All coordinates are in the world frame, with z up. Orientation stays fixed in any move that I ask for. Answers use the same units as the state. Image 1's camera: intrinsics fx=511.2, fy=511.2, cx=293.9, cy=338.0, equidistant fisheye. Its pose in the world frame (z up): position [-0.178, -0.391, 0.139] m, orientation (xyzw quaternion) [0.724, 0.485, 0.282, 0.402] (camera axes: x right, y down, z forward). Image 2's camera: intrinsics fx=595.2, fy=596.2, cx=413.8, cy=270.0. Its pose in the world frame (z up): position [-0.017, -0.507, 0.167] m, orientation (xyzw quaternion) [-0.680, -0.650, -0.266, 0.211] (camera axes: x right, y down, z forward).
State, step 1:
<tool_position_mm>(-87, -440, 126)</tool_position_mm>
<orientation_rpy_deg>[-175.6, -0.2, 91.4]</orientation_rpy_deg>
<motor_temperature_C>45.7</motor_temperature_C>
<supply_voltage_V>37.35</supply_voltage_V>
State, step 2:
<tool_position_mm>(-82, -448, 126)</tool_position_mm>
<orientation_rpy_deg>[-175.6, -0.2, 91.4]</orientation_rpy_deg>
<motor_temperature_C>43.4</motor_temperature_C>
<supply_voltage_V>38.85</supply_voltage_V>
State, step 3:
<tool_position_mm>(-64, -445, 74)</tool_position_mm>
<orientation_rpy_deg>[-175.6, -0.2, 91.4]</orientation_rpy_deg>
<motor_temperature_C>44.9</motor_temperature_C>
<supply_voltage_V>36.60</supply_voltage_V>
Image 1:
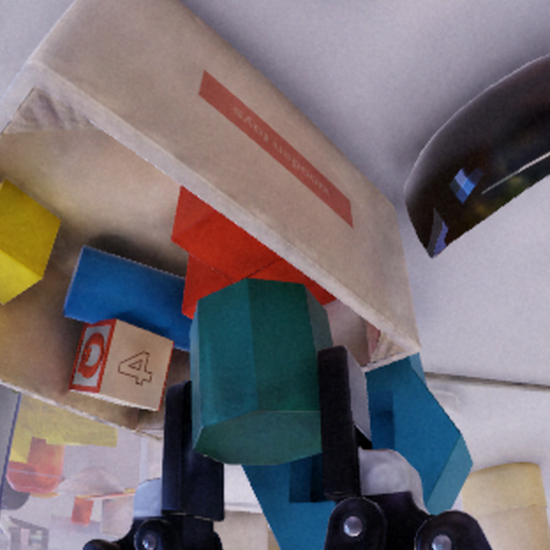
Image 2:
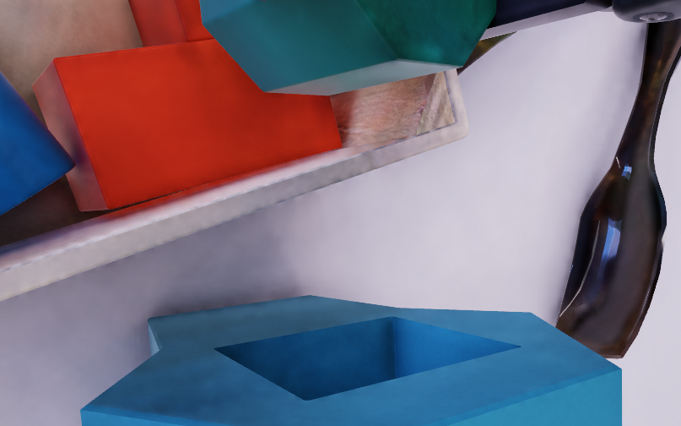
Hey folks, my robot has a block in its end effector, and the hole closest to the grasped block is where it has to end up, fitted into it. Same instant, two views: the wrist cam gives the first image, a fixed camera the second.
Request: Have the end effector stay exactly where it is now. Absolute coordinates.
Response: (-64, -445, 74)
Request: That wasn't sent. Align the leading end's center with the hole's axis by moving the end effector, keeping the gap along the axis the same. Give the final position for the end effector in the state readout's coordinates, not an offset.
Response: (-64, -447, 74)
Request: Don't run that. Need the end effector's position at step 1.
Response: (-87, -440, 126)
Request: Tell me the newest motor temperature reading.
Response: 44.9 C
